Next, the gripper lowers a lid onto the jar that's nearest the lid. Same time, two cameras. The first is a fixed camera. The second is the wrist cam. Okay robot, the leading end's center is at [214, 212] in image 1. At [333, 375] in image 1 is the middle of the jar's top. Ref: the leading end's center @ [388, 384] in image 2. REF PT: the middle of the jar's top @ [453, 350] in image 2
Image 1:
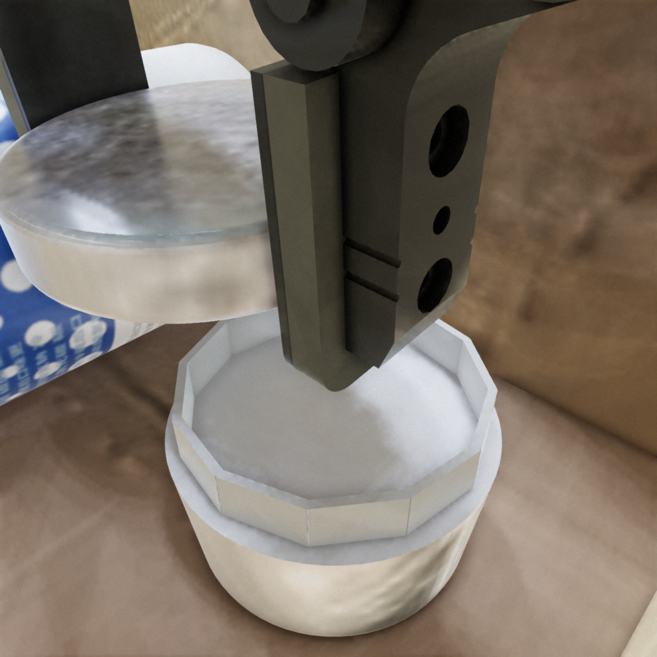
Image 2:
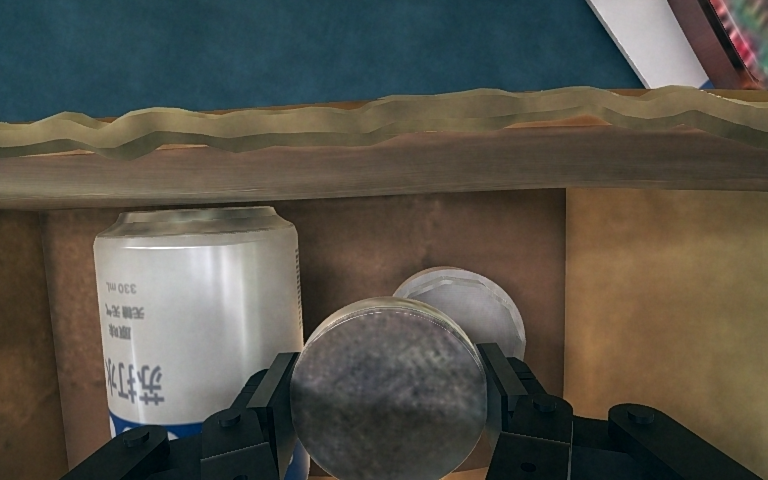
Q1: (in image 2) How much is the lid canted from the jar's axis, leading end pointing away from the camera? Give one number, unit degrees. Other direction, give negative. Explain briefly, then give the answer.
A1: Leading end at [388, 384]
10 mm back along its center line: [388, 401]
If it were straight, that would be at [388, 398]
The difference has a component of 2.3 px away from the camera
At about 3.42 px/mm, that's 2.3 / 3.42 = 0.7 mm
Its tail end leans asin(0.7 / 10) = 4° that way, so its leading end points towards the camera
=> -4
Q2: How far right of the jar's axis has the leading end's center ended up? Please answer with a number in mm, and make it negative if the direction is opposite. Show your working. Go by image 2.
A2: Leading end at [388, 384], jar at [453, 350]
Gap along the axis ≈ 21.6 mm
Pushed straight on, it lands at [389, 360]
Its miss has a component of 64.8 px left
Scale that way ≈ 2.87 px/mm
Offset = 64.8 / 2.87 = 22.6 mm
=> -22.6
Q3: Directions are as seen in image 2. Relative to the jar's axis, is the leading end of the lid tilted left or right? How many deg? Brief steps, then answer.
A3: Leading end at [388, 384]
10 mm back along its center line: [388, 401]
If it were straight, that would be at [388, 398]
The difference has a component of 0.2 px right
At about 3.53 px/mm, that's 0.2 / 3.53 = 0.1 mm
Its tail end leans asin(0.1 / 10) = 1° that way, so its leading end points left
=> left, 1°
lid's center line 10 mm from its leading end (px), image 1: [203, 149]
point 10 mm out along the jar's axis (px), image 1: [333, 323]
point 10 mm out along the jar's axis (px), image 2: [457, 360]
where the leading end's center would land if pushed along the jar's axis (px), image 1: [229, 325]
